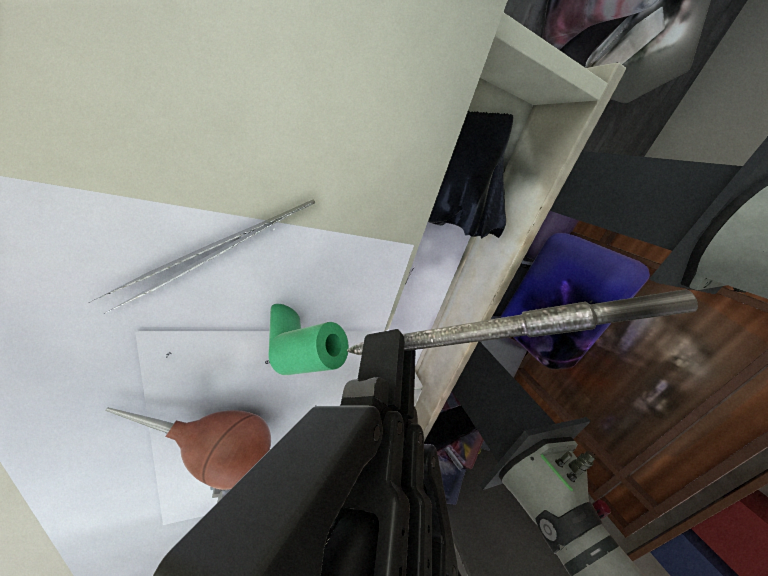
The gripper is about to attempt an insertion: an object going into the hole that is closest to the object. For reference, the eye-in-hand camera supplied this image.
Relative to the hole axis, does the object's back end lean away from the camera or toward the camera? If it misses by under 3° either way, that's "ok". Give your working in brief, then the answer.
Leading end at [347, 350]
50 mm back along its center line: [426, 339]
If it were straight, that would be at [423, 338]
The difference has a component of 3.7 px away from the camera
At about 0.77 px/mm, that's 3.7 / 0.77 = 4.8 mm
Its back end leans asin(4.8 / 50) = 6° that way, so its leading end points toward the camera
=> away
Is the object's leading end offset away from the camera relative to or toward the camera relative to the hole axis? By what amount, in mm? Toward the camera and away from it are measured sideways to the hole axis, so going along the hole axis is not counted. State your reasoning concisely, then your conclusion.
Leading end at [347, 350], hole at [333, 345]
Gap along the axis ≈ 12.3 mm
Pushed straight in, it lands at [332, 353]
Its miss has a component of 2.2 px toward the camera
Scale that way ≈ 1.11 px/mm
Offset = 2.2 / 1.11 = 2.0 mm
=> toward, 2.0 mm
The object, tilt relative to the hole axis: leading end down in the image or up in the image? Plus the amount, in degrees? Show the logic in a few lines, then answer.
Leading end at [347, 350]
50 mm back along its center line: [426, 339]
If it were straight, that would be at [423, 338]
The difference has a component of 1.4 px down in the image
At about 1.99 px/mm, that's 1.4 / 1.99 = 0.7 mm
Its back end leans asin(0.7 / 50) = 1° that way, so its leading end points up in the image
=> up, 1°
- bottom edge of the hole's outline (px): [335, 356]
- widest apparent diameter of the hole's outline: 23 px
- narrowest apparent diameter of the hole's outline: 16 px
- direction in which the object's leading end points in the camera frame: [-0.88, 0.22, 0.41]
